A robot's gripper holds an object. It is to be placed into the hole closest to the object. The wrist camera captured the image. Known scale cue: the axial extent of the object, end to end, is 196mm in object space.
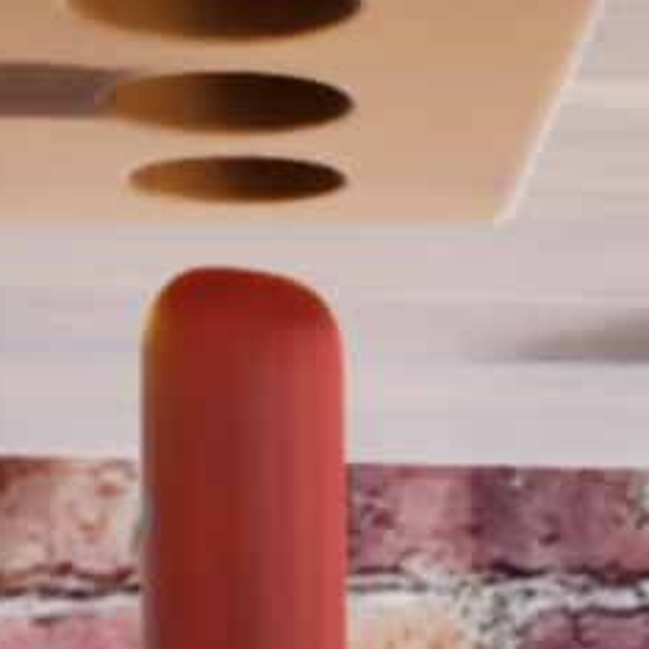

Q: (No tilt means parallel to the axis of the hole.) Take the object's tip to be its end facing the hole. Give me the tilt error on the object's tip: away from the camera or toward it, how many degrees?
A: Away from the camera, 5.3°
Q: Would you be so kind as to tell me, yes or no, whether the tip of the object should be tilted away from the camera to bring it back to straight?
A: No
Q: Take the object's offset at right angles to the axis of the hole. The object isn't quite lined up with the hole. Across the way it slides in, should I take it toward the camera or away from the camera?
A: away
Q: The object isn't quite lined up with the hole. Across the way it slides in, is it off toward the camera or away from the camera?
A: toward
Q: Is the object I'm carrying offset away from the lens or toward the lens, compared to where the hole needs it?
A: It's offset toward the lens.
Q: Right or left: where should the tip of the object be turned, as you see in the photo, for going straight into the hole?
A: left
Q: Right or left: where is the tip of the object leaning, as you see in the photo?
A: right
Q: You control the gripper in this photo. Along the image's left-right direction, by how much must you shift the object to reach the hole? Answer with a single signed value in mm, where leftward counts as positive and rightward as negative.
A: +1.3 mm
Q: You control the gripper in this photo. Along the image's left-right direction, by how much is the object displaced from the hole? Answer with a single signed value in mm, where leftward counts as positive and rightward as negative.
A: -1.3 mm
